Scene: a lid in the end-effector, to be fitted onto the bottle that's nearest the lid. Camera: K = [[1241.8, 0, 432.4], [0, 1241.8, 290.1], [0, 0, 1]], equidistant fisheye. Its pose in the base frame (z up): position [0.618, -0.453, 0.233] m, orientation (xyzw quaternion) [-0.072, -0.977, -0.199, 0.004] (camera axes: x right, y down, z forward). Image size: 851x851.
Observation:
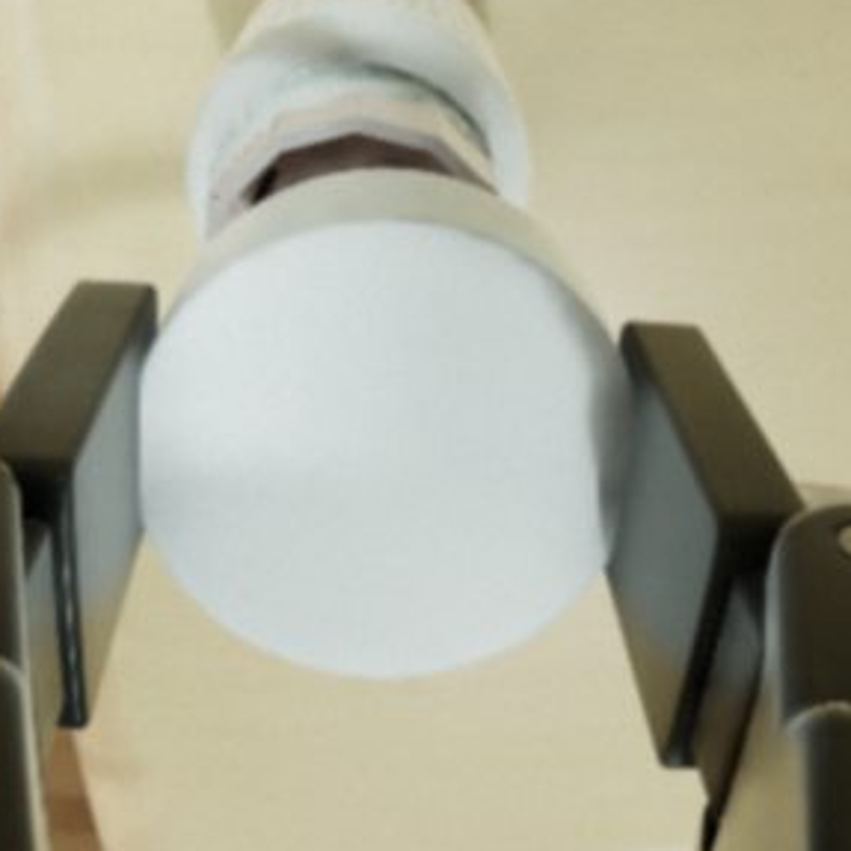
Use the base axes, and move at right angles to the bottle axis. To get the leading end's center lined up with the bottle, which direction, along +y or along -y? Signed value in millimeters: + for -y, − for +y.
0.6
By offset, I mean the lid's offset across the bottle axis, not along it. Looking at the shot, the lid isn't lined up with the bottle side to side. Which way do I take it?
Left
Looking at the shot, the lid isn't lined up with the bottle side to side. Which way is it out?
Right
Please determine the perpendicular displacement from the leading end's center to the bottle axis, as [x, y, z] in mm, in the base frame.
[3.1, -0.6, 0.0]
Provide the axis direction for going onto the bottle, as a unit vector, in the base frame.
[0.00, 0.00, -1.00]
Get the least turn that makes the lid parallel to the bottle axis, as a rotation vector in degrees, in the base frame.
[-4, 0, 0]
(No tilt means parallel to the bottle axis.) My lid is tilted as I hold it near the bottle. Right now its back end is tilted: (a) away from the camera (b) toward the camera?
b
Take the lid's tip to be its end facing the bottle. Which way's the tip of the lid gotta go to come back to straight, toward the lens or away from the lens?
Toward
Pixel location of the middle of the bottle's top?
(357, 271)
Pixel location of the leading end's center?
(385, 392)
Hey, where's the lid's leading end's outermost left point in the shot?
(157, 385)
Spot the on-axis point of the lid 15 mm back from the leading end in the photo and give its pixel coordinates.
(384, 461)
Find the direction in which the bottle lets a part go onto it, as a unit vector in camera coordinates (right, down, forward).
[-0.04, -0.39, 0.92]
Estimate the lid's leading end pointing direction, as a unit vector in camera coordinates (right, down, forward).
[-0.03, -0.32, 0.95]
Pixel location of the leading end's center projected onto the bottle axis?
(351, 390)
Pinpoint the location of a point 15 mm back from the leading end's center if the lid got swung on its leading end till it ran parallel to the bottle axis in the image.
(385, 473)
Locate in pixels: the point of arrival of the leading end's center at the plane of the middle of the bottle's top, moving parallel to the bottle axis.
(384, 272)
